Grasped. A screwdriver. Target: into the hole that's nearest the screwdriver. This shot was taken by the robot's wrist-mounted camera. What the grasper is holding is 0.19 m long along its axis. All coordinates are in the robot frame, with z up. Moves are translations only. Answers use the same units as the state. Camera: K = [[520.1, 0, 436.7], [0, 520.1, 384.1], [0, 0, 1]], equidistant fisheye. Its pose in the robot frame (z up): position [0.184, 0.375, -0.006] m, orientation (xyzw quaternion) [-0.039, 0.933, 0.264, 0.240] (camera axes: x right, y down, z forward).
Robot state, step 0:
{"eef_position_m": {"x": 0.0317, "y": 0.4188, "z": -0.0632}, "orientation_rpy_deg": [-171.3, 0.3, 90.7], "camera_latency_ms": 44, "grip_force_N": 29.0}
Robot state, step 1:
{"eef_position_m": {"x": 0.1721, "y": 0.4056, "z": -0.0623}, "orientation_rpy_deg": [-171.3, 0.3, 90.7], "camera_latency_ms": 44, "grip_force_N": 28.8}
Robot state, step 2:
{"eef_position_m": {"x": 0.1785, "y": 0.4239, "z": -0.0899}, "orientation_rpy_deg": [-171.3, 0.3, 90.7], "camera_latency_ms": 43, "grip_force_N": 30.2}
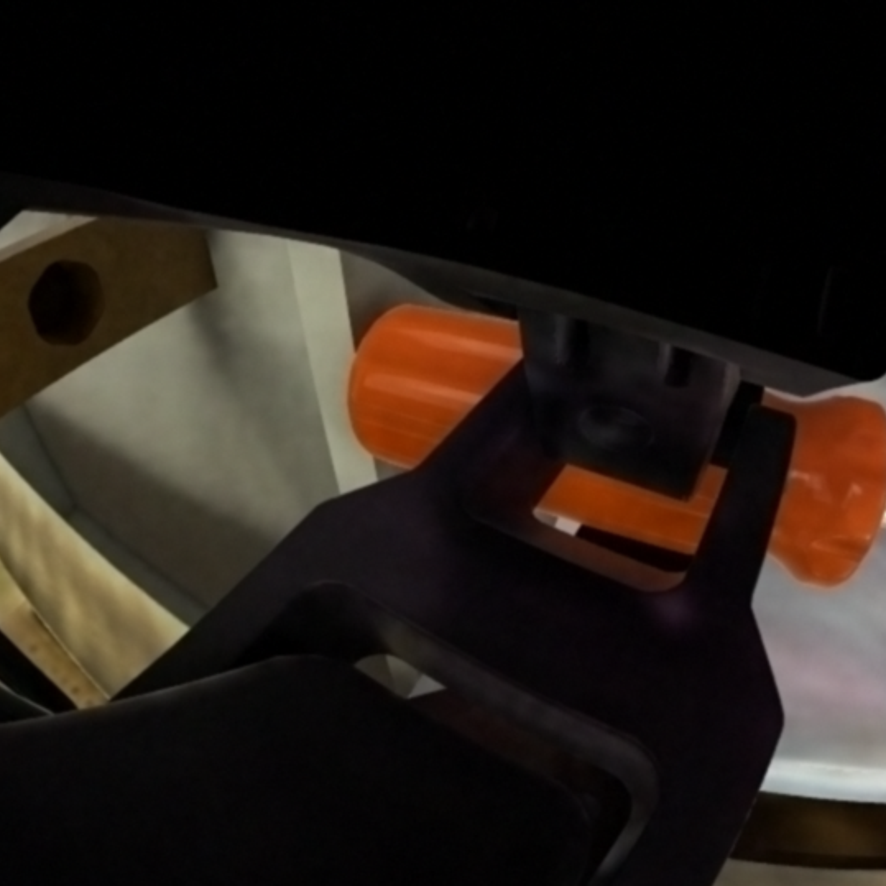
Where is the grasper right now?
{"x": 0.1785, "y": 0.4239, "z": -0.0899}

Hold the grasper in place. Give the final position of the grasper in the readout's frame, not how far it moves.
{"x": 0.1785, "y": 0.4239, "z": -0.0899}

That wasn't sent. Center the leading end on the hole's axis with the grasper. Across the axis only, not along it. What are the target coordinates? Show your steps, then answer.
Now at {"x": 0.1785, "y": 0.4239, "z": -0.0899}
Move by {"x": 0.0000, "y": -0.0010, "z": 0.0013}
x: 0.1785 + 0.0000 = 0.1785
y: 0.4239 - 0.0010 = 0.4229
z: -0.0899 + 0.0013 = -0.0886
Answer: {"x": 0.1785, "y": 0.4229, "z": -0.0886}
